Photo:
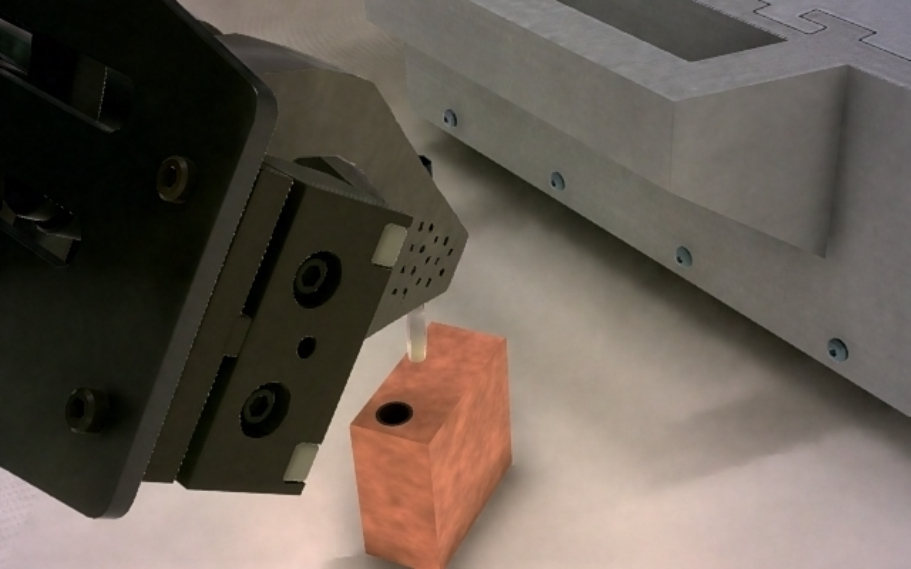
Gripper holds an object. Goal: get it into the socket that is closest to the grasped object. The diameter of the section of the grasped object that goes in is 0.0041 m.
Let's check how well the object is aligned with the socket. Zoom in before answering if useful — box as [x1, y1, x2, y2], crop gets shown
[360, 310, 530, 480]
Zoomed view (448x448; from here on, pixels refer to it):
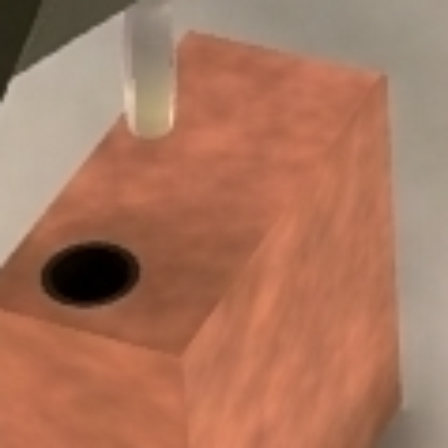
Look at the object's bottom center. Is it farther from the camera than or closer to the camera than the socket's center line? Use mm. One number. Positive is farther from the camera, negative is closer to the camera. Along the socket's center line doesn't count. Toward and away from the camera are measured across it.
3.9
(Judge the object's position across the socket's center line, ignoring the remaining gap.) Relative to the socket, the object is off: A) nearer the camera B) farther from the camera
B
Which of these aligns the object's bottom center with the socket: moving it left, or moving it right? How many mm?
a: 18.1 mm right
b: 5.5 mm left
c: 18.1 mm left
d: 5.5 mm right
b
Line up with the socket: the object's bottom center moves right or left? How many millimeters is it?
Left, 5.5 mm
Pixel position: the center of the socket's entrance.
(90, 274)
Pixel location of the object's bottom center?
(150, 131)
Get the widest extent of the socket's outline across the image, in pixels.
82 px
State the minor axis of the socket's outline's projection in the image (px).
52 px
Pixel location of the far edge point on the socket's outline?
(88, 248)
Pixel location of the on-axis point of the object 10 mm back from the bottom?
(149, 18)
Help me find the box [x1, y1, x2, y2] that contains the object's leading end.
[126, 118, 174, 145]
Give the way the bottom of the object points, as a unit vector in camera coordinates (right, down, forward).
[0.00, 0.86, 0.52]
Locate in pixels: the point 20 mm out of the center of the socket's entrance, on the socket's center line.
(67, 59)
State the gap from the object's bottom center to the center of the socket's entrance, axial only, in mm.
9.8 mm
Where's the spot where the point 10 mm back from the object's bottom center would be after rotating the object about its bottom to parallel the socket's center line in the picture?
(140, 22)
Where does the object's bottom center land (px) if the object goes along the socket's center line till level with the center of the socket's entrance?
(159, 234)
